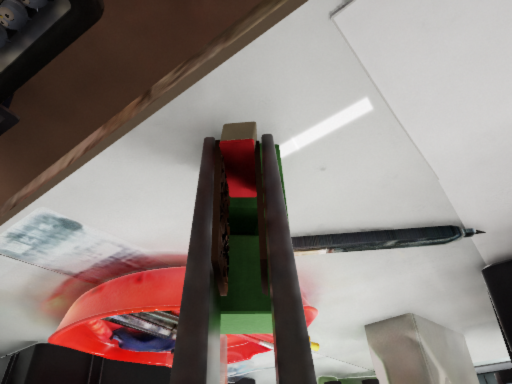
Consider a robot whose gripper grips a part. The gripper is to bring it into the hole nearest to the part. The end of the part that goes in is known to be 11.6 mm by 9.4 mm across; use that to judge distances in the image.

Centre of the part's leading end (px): (244, 188)
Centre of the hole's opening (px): (244, 221)
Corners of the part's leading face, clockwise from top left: (232, 179), (258, 180), (256, 198), (229, 197)
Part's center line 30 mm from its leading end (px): (237, 138)
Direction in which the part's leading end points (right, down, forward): [0.05, 0.57, 0.82]
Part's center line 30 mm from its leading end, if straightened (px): (255, 137)
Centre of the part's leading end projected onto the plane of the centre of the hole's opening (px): (241, 203)
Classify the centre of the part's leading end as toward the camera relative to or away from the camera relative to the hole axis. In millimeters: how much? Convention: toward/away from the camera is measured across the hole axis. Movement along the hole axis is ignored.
Away, 8.5 mm
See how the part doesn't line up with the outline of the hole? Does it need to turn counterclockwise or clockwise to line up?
counterclockwise
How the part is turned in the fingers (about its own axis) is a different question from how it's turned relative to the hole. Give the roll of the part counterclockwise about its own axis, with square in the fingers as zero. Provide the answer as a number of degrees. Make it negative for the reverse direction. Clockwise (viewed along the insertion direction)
-8
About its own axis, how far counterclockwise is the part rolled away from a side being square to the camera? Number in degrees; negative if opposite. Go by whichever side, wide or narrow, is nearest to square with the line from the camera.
-13
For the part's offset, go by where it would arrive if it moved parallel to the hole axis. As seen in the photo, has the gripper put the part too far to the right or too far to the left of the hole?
It has put it too far to the left.
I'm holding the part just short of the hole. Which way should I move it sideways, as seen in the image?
Right.
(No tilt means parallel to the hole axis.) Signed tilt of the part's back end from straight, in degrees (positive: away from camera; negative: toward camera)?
-4°
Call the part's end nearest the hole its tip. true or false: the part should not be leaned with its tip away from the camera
true
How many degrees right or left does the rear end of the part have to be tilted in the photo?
11° right.
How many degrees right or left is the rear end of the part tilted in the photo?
11° left.
